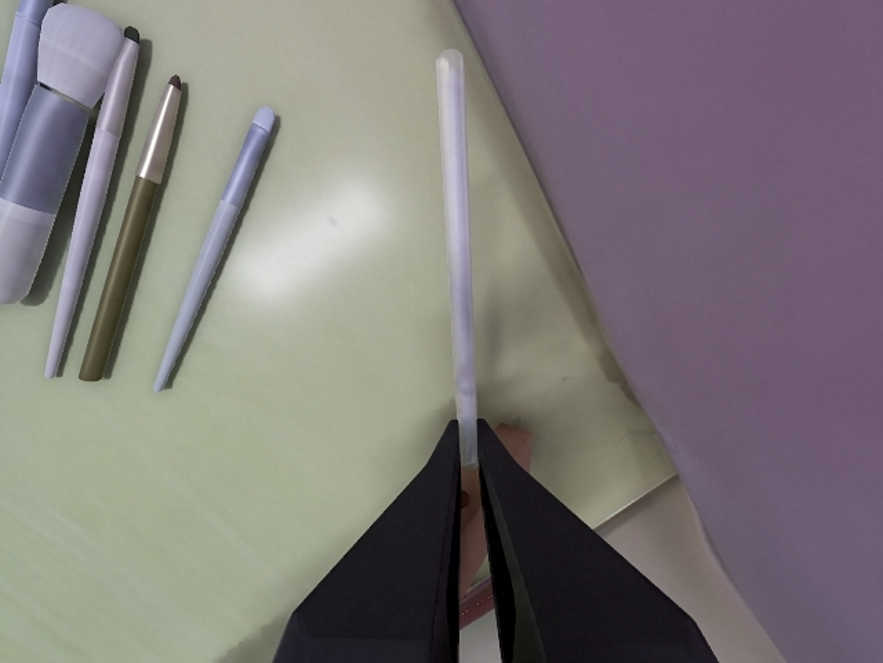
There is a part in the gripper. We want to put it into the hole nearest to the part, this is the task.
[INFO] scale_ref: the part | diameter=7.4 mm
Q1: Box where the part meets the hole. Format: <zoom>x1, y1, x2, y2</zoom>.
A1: <zoom>410, 380, 560, 530</zoom>
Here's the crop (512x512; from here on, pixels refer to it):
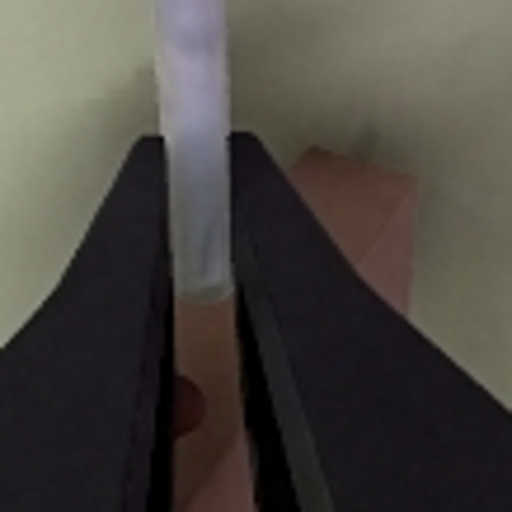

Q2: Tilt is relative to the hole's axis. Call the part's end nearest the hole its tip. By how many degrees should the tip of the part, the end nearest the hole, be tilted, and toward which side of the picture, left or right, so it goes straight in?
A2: 3° to the left

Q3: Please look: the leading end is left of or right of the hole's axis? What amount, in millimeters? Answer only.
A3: right, 4.7 mm

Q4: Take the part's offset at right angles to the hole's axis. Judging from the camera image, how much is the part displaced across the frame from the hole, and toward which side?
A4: 4.7 mm toward the right

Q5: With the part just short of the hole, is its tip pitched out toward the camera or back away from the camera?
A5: Back away from the camera

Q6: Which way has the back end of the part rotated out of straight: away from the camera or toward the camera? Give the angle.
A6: Toward the camera, 7°

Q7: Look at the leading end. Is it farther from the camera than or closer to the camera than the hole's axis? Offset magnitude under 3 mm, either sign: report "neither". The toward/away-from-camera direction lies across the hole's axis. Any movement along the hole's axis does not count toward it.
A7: neither
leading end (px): (202, 289)
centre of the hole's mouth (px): (160, 403)
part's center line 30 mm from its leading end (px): (191, 56)
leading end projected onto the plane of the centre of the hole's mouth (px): (200, 406)
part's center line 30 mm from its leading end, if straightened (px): (207, 41)
